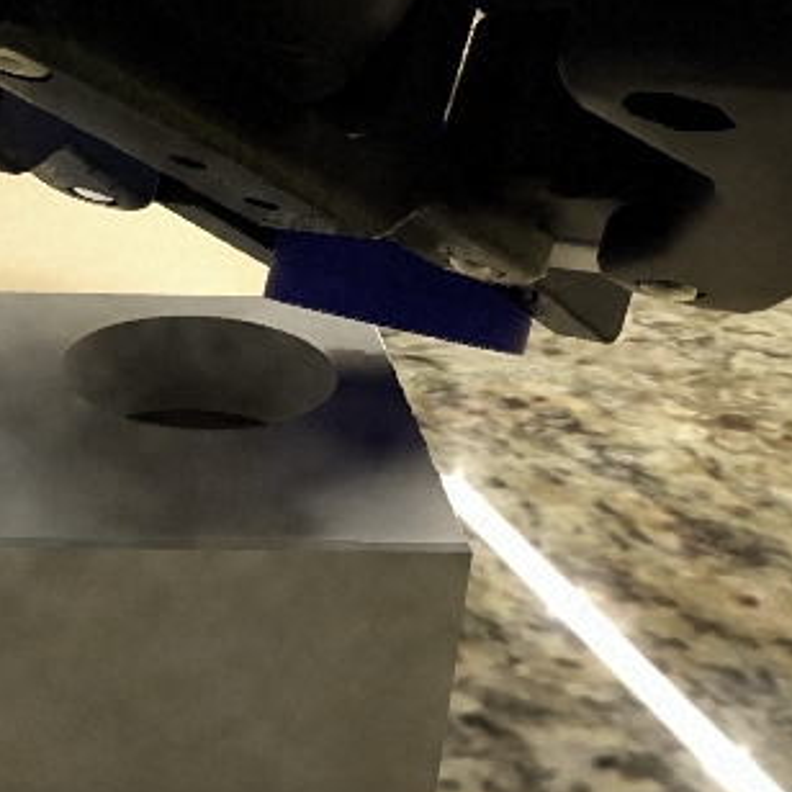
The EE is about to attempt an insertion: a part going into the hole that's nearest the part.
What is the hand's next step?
Swing the part's top 8.7° to the left and 22.2° nearer to the camera, pivoting on its leading end. Move the part 21.7 mm to the left and 3.3 mm further from the camera. Then guide it straight in.

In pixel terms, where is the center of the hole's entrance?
x=199, y=368

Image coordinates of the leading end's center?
x=391, y=327

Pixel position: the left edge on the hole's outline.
x=62, y=357

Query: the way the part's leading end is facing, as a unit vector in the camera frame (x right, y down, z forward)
[-0.22, 0.97, 0.11]

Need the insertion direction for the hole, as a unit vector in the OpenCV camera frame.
[-0.03, 0.88, 0.47]

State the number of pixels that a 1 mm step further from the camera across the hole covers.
3.5

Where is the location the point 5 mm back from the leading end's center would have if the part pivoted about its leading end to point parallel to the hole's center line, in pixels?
x=396, y=285

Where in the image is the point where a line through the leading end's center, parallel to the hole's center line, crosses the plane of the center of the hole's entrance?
x=383, y=393
